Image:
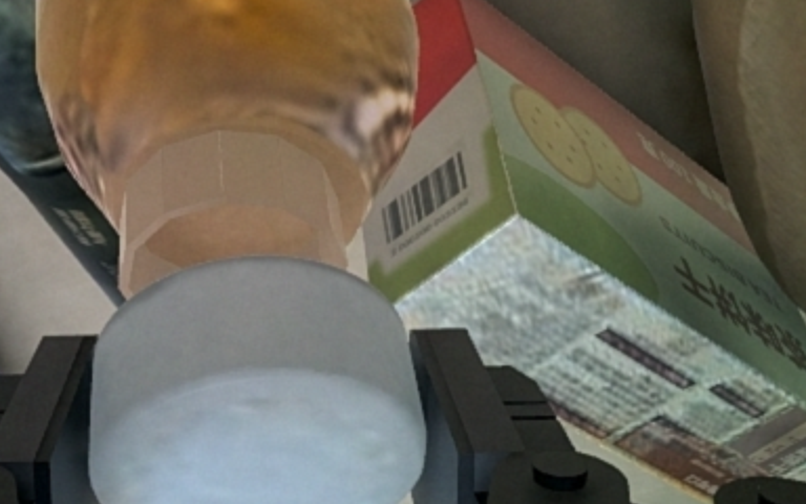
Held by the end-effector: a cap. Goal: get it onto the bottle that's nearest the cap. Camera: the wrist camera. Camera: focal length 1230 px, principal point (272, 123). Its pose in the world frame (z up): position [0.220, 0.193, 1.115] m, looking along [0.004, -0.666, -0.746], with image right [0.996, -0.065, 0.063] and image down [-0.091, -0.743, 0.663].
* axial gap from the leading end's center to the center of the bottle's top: 24.3 mm

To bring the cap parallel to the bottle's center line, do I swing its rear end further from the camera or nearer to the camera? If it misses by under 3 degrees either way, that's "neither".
neither

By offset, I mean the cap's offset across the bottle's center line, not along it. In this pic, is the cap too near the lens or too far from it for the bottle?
Too near
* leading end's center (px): (250, 357)

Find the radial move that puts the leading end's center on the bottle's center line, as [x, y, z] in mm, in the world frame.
[-2.2, -12.5, 0.0]

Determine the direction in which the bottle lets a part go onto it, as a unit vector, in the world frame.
[0.00, 0.00, -1.00]

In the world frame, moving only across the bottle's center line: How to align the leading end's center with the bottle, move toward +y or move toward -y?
-y

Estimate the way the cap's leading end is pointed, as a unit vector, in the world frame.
[-0.02, 0.01, -1.00]

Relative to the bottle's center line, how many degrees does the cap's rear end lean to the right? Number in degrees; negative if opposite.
1
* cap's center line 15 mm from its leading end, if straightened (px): (256, 462)
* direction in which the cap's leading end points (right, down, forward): [-0.08, -0.67, 0.74]
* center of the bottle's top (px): (233, 277)
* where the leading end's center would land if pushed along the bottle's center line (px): (241, 216)
